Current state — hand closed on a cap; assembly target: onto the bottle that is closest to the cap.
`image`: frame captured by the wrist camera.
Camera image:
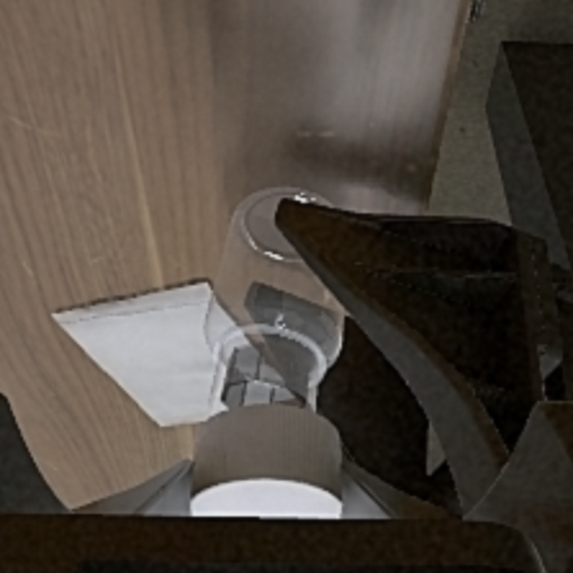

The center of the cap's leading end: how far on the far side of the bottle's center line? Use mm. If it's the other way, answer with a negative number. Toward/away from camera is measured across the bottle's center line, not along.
-18
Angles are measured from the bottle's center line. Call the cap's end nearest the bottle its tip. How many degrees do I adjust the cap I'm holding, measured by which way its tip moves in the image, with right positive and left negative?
7°
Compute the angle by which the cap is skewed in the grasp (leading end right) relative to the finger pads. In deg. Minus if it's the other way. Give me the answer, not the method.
0
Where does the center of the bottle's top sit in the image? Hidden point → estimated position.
(262, 402)
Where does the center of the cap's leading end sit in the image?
(267, 440)
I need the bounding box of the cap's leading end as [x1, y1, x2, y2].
[195, 403, 339, 473]
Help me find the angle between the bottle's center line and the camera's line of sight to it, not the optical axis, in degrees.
60°
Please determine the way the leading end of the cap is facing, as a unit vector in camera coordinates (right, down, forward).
[0.01, -0.66, 0.75]
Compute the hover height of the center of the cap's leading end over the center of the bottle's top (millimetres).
20 mm
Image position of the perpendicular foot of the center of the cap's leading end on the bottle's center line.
(251, 469)
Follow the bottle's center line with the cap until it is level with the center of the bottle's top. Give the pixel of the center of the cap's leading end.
(277, 371)
